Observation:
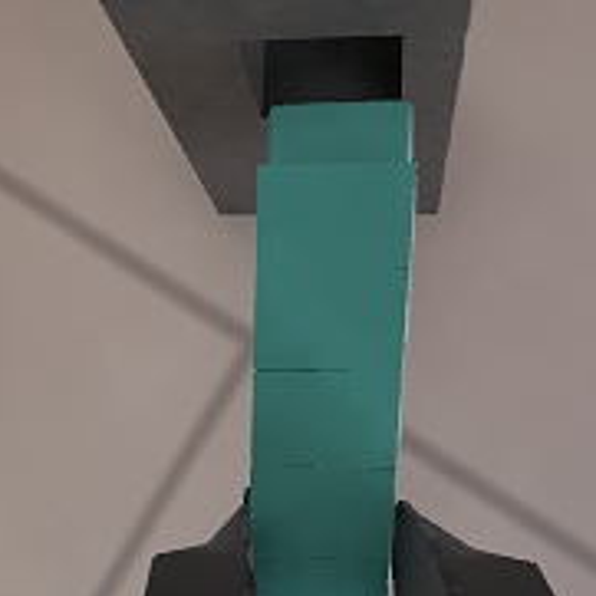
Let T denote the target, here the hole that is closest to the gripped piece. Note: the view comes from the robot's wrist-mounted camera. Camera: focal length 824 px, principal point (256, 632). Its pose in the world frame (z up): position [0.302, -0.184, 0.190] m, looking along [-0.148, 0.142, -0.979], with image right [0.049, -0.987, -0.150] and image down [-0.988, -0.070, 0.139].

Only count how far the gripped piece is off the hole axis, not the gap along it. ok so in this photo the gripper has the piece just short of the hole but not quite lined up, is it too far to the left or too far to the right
too far to the right

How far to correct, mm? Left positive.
3 mm

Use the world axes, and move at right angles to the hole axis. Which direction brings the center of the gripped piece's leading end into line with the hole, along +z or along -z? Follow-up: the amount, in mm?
-z, 9 mm

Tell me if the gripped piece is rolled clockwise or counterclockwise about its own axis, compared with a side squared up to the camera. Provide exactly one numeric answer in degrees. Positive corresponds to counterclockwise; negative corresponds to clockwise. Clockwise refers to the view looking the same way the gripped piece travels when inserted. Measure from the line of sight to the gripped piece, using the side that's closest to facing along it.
5.6

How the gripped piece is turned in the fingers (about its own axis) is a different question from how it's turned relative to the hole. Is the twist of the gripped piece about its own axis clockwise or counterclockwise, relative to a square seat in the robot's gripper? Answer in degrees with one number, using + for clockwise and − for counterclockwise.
-10.5

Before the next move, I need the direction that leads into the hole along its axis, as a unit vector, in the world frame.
[1.00, 0.00, 0.00]

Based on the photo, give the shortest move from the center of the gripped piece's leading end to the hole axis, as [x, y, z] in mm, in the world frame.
[0.0, 4.1, -8.6]

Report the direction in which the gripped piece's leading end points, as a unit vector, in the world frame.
[1.00, 0.01, 0.09]

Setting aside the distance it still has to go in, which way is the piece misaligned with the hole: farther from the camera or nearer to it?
Nearer

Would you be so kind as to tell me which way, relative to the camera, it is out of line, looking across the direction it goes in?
Toward the camera

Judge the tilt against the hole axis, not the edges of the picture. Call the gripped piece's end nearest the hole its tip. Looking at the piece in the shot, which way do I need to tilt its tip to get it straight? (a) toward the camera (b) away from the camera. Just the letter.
b
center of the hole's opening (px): (325, 80)
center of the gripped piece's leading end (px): (345, 127)
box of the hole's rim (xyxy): [236, 34, 403, 118]
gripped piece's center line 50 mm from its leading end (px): (327, 488)
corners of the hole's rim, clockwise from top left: (236, 40), (403, 34), (400, 115), (261, 118)
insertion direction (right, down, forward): [0.05, -0.99, -0.15]
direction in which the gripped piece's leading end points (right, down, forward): [0.03, -0.97, -0.24]
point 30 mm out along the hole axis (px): (313, 291)
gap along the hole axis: 10 mm
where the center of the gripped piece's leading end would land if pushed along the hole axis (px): (350, 48)
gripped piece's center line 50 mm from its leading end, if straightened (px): (323, 488)
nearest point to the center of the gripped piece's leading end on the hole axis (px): (321, 153)
